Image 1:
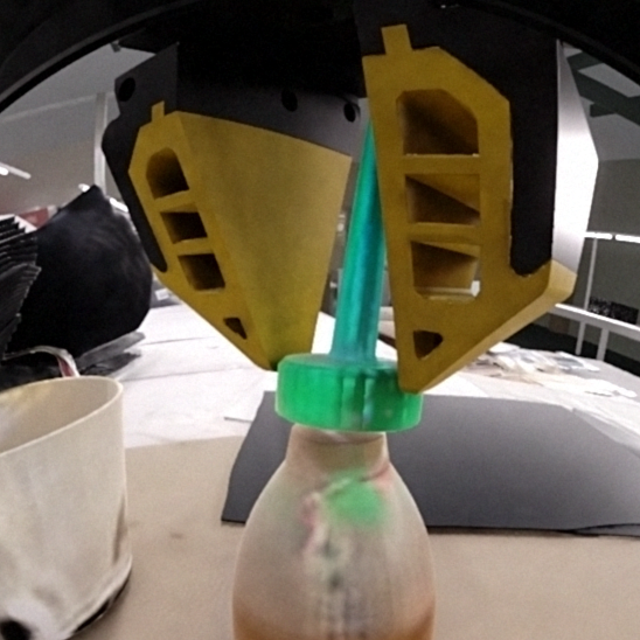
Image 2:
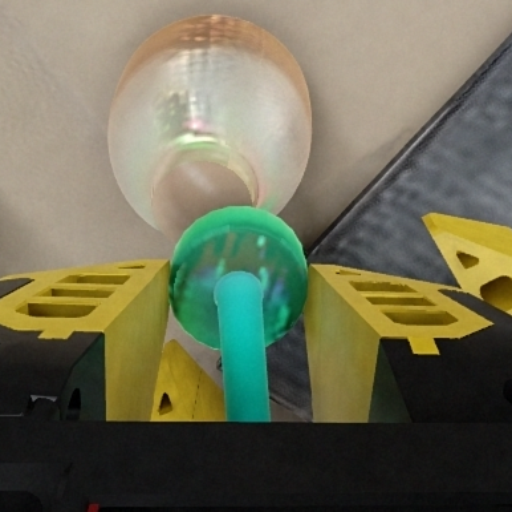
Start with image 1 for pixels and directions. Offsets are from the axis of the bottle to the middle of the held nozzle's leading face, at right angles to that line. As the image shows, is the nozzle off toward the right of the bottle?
Yes

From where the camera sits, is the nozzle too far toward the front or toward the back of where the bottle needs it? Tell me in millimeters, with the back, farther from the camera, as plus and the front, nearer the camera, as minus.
-14.7 mm

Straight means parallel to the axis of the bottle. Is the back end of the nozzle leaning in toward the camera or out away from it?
away

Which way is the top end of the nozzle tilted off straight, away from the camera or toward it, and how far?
Away from the camera, 5 degrees

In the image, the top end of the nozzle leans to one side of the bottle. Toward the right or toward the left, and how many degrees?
Toward the right, 2°

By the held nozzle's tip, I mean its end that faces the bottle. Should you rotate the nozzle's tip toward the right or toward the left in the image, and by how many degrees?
Toward the right, 2°
